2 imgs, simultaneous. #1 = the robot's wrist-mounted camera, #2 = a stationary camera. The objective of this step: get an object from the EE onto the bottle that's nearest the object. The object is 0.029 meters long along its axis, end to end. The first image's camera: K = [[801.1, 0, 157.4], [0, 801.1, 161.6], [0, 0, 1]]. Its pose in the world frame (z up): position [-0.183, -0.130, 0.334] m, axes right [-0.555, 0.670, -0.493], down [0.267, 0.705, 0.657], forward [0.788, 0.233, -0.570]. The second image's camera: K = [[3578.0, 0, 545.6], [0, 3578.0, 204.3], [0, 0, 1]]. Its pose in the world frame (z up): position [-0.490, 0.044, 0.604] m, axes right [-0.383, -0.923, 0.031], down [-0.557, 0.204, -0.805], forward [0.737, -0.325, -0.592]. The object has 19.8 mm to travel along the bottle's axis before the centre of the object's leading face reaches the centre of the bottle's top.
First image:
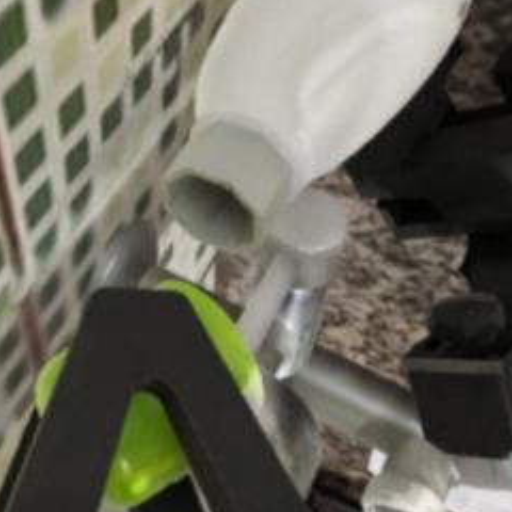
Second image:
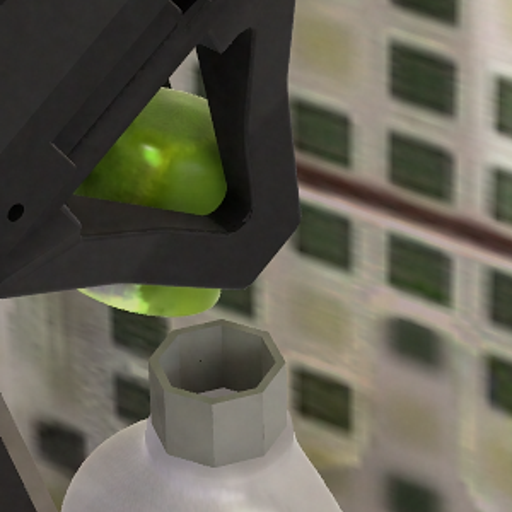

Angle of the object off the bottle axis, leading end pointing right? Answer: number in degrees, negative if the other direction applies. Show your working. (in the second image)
Leading end at (133, 277)
20 mm back along its center line: (168, 159)
If it were straight, that would be at (128, 170)
The difference has a component of 40.7 px right
At about 6.8 px/mm, that's 40.7 / 6.8 = 6.0 mm
Its back end leans asin(6.0 / 20) = 17° that way, so its leading end points left
Final answer: -17
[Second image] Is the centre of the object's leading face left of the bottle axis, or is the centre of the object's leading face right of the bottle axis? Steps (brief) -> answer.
Leading end at (133, 277), bottle at (217, 360)
Gap along the axis ≈ 19.8 mm
Pushed straight on, it lands at (138, 380)
Its miss has a component of 79.9 px left
Scale that way ≈ 6.5 px/mm
Offset = 79.9 / 6.5 = 12.3 mm
Final answer: Left
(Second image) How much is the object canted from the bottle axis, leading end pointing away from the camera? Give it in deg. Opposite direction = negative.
-13
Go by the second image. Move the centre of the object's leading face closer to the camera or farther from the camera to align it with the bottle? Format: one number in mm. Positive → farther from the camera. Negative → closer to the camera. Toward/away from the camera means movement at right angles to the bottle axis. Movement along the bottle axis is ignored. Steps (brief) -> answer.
The second image: leading end at (133, 277), bottle at (217, 360)
The first image: leading end at (207, 348), bottle at (210, 212)
Let g be the gap along the axis, d the offset away from the second image's camera, and s the offset to the right in the second image
s ≈ -12.3 mm
In the second image it looks 12.9 mm out along the axis: 0.78 g + 0.63 d + 0.01 s = 12.9
In the first image it looks 12.0 mm across the axis (right is positive): -0.63 d - 0.78 s = 12.0
Solving: g = 19.8 mm, d = -3.8 mm
Final answer: 3.8
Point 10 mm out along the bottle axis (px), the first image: (183, 253)
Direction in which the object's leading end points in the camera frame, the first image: [0.76, -0.40, 0.51]
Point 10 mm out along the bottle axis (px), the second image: (215, 309)
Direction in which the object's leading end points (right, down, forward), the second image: [-0.30, 0.89, 0.35]
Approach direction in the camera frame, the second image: [-0.03, 0.81, 0.59]
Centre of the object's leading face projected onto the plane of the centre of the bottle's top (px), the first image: (258, 261)
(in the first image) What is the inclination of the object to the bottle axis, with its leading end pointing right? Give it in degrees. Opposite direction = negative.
22
